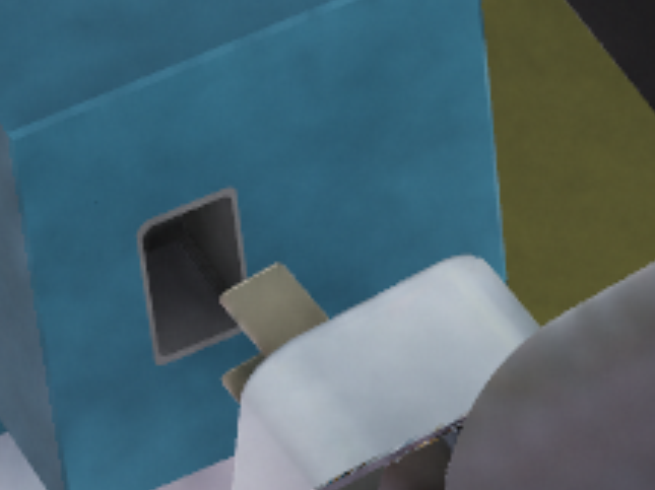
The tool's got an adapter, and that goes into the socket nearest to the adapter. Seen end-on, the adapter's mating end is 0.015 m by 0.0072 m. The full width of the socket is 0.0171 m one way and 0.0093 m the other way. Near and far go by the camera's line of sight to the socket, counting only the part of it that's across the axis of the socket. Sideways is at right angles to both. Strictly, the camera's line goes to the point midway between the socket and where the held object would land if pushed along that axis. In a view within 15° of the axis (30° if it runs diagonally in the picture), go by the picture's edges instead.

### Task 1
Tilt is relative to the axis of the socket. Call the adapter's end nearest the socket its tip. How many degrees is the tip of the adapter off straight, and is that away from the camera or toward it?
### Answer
14°, toward the camera
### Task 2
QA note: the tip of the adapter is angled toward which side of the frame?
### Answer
Left
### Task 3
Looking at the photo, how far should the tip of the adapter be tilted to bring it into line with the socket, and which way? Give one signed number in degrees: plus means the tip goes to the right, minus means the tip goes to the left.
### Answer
2°
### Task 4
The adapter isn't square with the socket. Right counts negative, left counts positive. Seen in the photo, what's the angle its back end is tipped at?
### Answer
-2°
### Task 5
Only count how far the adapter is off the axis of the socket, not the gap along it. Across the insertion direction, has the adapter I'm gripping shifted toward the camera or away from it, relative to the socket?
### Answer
It has shifted toward the camera.
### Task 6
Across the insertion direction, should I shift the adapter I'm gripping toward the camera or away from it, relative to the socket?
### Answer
I should shift it away from the camera.
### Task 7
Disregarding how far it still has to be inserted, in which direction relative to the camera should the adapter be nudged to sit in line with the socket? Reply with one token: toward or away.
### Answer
away
